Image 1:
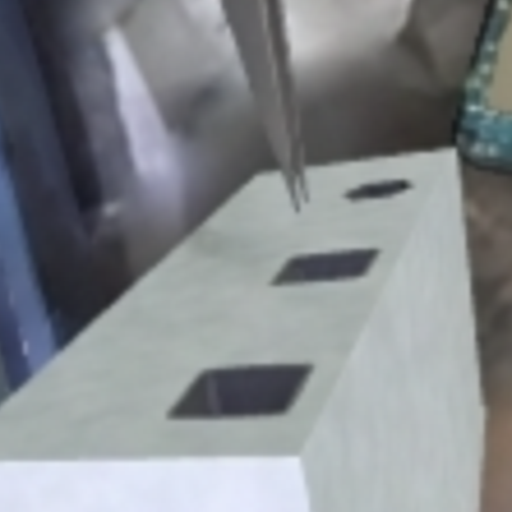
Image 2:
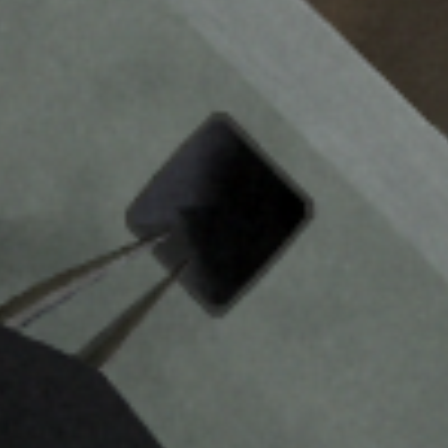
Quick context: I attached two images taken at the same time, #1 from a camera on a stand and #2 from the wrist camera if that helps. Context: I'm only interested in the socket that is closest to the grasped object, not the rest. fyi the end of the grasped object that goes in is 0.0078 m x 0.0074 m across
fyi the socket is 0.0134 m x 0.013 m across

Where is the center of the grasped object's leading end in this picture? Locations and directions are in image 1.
[302, 207]

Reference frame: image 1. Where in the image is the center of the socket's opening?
[326, 266]

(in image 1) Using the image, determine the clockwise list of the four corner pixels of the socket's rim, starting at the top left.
[294, 256], [377, 248], [361, 277], [272, 284]

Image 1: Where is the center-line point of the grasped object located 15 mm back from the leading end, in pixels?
[279, 109]

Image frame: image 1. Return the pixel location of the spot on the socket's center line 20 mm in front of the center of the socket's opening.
[305, 133]

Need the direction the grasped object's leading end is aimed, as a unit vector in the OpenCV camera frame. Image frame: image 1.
[0.27, 0.80, 0.54]

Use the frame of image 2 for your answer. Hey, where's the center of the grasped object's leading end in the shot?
[180, 244]

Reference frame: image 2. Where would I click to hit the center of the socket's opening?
[218, 213]

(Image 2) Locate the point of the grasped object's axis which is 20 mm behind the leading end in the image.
[113, 294]

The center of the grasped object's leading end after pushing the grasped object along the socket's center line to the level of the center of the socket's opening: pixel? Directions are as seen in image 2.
[219, 239]

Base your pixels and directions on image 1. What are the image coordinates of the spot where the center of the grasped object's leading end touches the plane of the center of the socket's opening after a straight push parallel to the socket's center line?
[313, 271]

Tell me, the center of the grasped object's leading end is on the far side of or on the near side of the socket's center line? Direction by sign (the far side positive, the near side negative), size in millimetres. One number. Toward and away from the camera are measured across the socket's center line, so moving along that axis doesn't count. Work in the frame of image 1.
-1.3

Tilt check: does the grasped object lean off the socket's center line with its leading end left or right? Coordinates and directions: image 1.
right

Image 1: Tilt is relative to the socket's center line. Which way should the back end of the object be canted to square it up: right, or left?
It should be canted right.

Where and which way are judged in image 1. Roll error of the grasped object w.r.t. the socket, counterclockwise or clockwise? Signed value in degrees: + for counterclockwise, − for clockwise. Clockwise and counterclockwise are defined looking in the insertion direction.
-13

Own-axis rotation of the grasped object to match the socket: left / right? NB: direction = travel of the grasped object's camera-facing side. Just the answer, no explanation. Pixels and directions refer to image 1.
right

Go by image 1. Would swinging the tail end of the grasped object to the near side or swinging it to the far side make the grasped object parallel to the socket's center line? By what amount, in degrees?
far side, 10°

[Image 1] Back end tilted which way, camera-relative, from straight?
Toward the camera.
